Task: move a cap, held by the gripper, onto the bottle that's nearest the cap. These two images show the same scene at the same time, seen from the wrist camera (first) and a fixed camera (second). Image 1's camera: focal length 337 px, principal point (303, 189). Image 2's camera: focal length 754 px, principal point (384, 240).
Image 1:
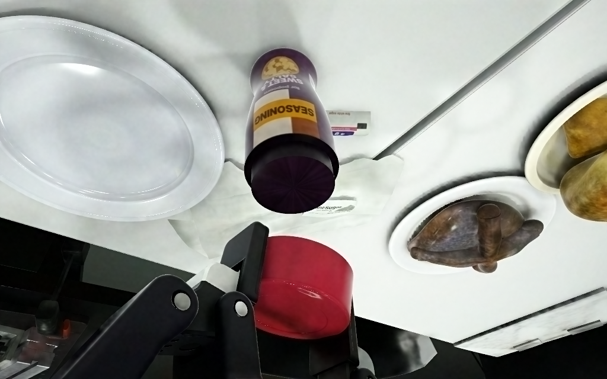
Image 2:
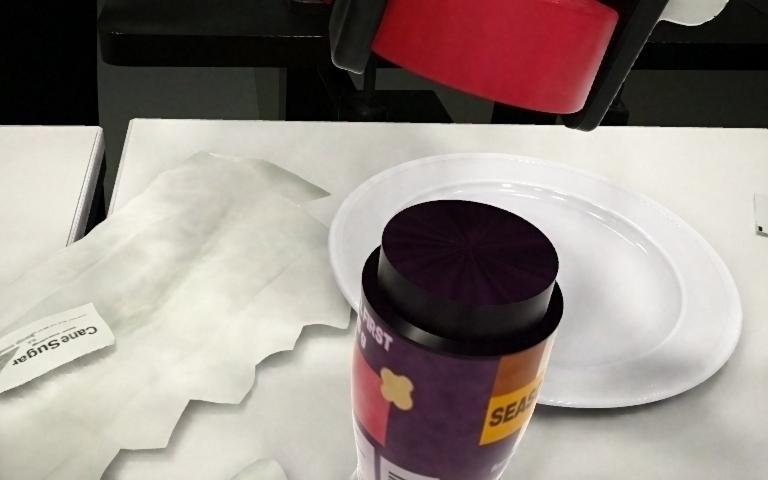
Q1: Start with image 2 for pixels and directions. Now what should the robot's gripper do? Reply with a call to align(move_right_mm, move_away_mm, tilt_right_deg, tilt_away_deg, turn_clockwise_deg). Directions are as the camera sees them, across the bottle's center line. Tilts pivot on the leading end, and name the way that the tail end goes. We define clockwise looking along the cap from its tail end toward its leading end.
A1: align(7.3, -5.9, -9, -12, 0)
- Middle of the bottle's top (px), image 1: (293, 187)
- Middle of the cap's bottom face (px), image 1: (296, 270)
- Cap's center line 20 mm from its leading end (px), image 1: (287, 313)
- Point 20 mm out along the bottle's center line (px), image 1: (296, 219)
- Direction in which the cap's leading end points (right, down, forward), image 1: [0.17, -0.70, 0.70]
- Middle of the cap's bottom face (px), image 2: (470, 69)
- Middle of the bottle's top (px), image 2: (470, 247)
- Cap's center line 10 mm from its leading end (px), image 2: (486, 22)
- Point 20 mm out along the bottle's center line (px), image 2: (485, 174)
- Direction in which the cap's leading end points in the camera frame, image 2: [-0.28, 0.87, 0.41]
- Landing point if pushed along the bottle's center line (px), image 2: (442, 228)
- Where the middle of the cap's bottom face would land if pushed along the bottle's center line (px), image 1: (290, 199)
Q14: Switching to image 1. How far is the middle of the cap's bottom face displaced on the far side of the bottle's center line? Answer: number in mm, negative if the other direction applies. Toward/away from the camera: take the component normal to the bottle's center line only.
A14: 9.2
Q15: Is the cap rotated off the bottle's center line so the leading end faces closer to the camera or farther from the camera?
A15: Farther
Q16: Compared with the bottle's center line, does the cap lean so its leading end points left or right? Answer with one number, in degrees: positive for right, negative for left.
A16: 14
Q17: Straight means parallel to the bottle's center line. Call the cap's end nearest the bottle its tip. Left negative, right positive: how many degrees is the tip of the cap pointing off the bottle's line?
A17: 14°
